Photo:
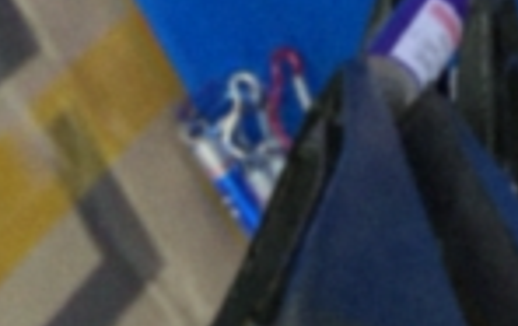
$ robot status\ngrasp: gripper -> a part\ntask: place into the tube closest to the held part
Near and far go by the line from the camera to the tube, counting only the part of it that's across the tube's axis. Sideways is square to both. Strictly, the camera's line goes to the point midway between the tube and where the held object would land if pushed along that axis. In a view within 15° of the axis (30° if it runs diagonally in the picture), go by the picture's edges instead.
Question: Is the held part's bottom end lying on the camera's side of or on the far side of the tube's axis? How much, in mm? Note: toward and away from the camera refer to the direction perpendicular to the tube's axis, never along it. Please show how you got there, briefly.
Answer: Leading end at [379, 94], tube at [386, 84]
Gap along the axis ≈ 2.4 mm
Pushed straight in, it lands at [385, 85]
Its miss has a component of 0.7 px away from the camera
Scale that way ≈ 4.06 px/mm
Offset = 0.7 / 4.06 = 0.2 mm
Final answer: 0.2 mm to the far side

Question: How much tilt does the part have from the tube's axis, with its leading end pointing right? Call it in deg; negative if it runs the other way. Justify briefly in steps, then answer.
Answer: Leading end at [379, 94]
10 mm back along its center line: [378, 142]
If it were straight, that would be at [350, 137]
The difference has a component of 25.4 px right
At about 6.48 px/mm, that's 25.4 / 6.48 = 3.9 mm
Its tail end leans asin(3.9 / 10) = 23° that way, so its leading end points left
Final answer: -23
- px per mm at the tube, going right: 6.0
